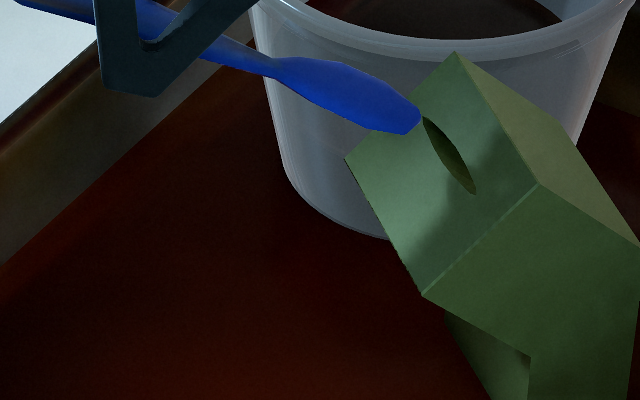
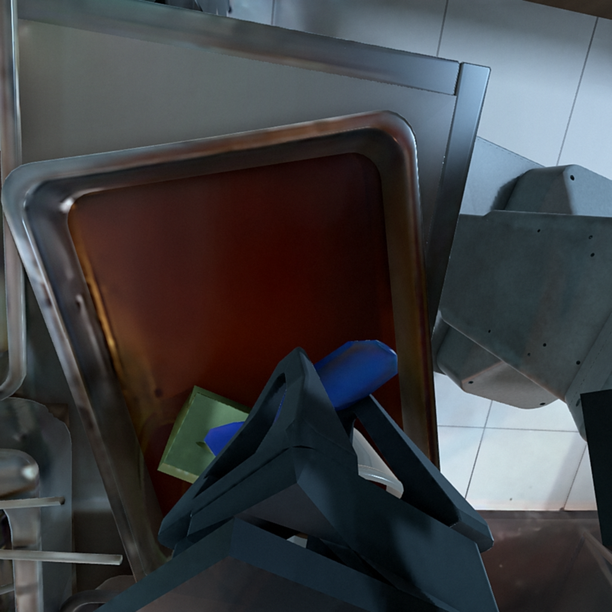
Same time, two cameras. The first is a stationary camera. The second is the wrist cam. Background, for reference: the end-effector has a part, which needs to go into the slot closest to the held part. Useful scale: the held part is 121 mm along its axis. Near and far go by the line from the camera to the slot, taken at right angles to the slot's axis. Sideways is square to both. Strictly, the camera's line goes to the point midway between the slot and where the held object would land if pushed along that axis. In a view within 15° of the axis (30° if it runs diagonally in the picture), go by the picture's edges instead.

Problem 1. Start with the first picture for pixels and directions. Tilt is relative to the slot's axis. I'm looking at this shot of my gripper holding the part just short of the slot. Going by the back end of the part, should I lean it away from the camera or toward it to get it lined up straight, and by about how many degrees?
Toward the camera, 19°

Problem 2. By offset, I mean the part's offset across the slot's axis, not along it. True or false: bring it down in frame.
True

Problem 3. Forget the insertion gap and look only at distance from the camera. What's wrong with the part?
Too close to the camera.

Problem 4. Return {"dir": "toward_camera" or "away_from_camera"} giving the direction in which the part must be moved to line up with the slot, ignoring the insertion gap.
{"dir": "away_from_camera"}

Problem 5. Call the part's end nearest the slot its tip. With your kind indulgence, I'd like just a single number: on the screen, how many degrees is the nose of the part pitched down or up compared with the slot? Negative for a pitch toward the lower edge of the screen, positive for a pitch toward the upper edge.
+12°

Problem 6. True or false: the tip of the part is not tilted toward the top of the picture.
False

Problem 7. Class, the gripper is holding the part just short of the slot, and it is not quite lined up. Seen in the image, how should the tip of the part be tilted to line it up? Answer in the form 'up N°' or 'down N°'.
down 12°
